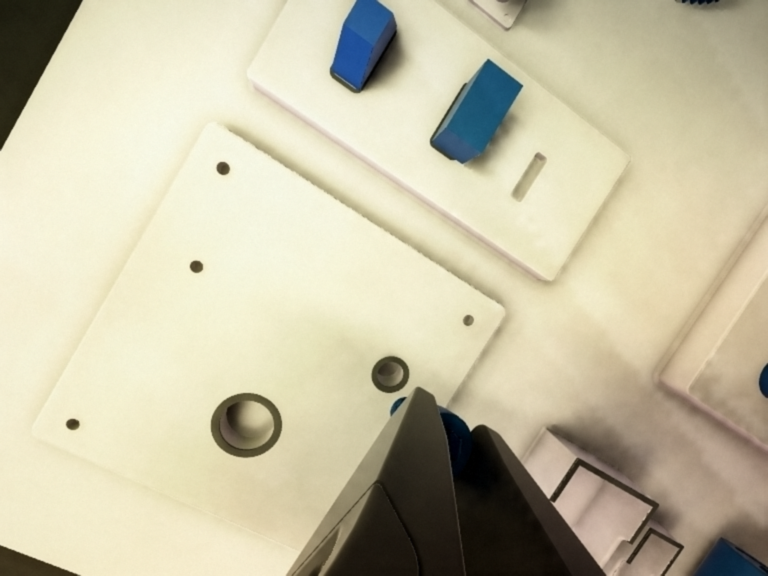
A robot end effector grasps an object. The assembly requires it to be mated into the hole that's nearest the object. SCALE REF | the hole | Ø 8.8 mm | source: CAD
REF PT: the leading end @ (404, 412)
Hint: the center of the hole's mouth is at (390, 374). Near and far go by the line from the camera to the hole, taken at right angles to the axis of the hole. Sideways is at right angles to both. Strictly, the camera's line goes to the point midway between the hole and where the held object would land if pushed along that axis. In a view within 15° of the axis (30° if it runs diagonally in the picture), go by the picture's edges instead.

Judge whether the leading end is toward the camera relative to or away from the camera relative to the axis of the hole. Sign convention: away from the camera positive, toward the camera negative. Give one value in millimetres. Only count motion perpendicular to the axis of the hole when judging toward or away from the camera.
0
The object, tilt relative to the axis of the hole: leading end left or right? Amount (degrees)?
Left, 9°
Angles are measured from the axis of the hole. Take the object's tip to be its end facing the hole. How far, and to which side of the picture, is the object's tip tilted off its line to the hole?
9° to the left
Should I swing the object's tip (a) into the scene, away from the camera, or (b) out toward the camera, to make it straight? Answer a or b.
b
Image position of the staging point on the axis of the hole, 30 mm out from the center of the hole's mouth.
(407, 418)
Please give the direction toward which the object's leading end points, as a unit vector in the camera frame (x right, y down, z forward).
[-0.20, 0.10, 0.97]
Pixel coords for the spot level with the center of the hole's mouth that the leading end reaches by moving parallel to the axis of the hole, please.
(390, 375)
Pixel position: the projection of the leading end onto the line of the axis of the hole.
(404, 411)
